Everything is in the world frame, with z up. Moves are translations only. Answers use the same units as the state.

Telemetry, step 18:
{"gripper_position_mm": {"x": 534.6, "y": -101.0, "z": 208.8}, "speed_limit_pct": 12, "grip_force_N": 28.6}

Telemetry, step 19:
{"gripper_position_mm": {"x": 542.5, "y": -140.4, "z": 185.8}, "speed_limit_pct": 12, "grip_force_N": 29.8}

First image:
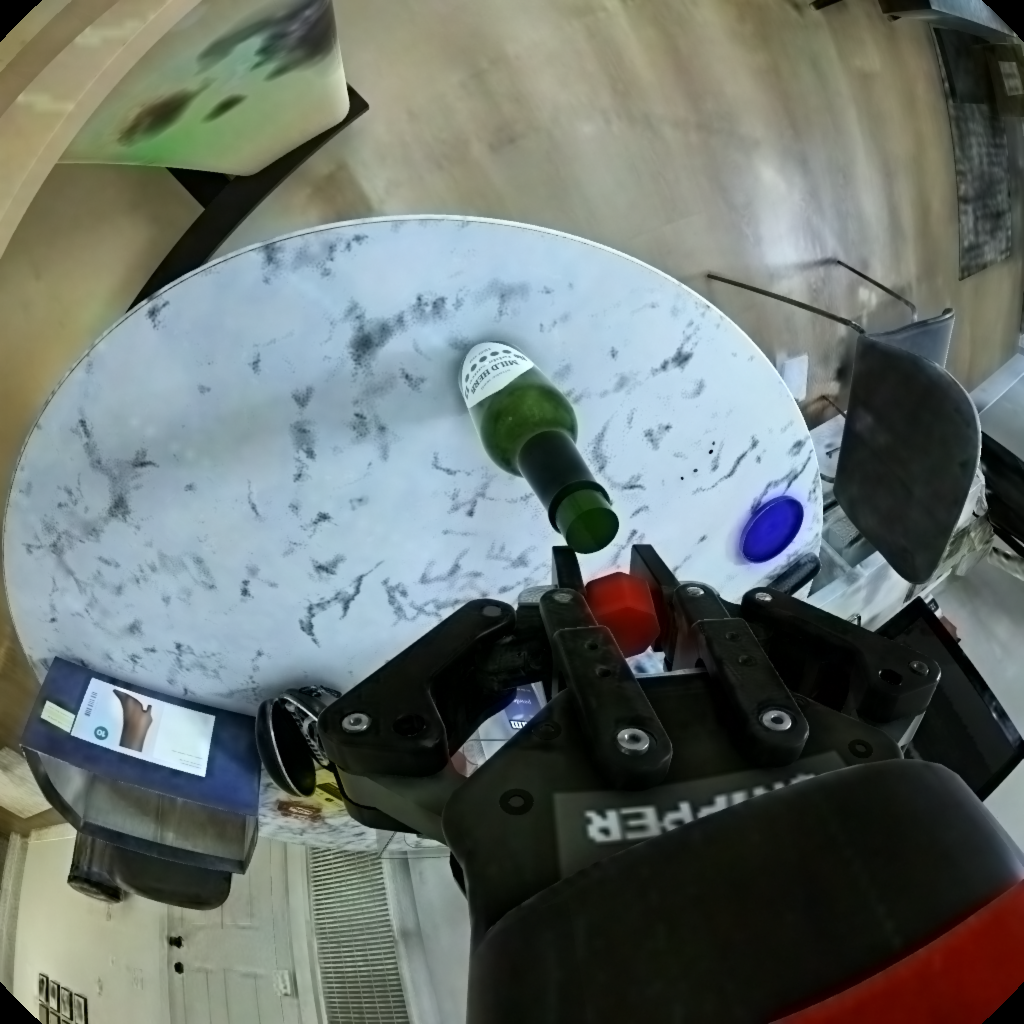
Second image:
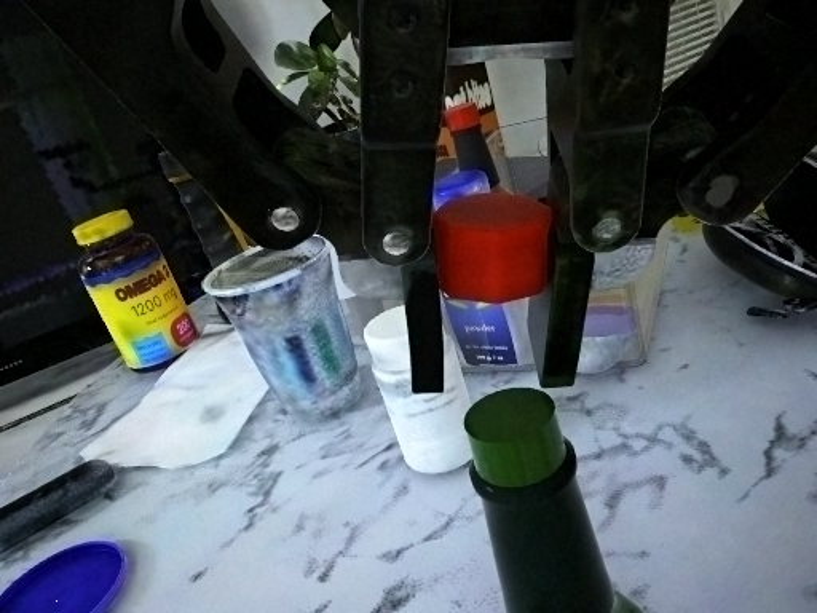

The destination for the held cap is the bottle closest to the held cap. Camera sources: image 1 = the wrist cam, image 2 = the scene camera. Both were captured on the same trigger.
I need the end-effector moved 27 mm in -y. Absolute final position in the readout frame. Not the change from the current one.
{"x": 542.5, "y": -167.4, "z": 185.8}
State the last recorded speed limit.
12%
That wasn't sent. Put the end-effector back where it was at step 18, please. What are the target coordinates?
{"x": 534.6, "y": -101.0, "z": 208.8}
